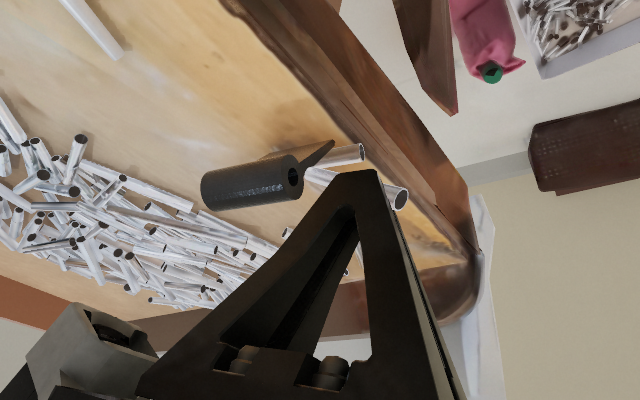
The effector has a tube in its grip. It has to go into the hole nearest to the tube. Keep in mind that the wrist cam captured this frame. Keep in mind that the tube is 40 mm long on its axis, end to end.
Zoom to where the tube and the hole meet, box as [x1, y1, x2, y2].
[250, 130, 350, 230]
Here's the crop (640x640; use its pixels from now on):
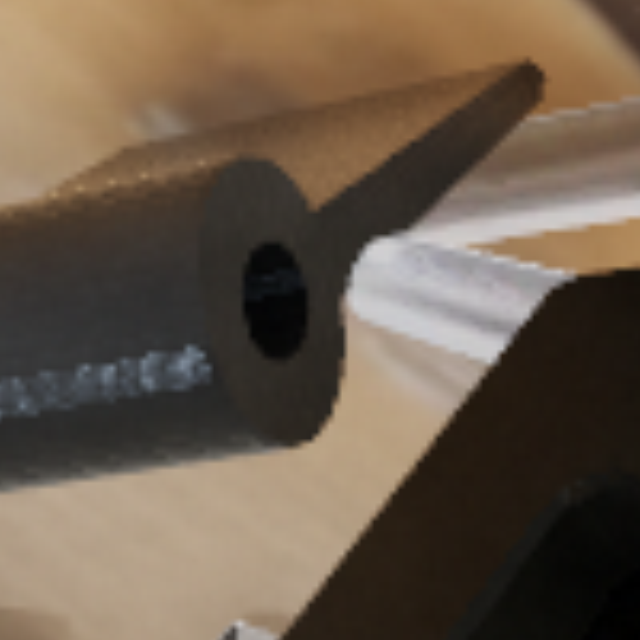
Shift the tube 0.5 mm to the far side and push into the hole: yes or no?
No. Tilt the tube's tail end 18.7 degrees toward the top of the picture and 21.3 degrees to the far side, pivoting on its leading end. Then make that move, and guide it straight in.
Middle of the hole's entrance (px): (276, 301)
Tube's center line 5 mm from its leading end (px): (446, 295)
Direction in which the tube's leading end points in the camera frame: [-0.71, -0.25, 0.65]
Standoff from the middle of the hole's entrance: 7.7 mm
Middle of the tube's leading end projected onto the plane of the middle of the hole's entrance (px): (271, 298)
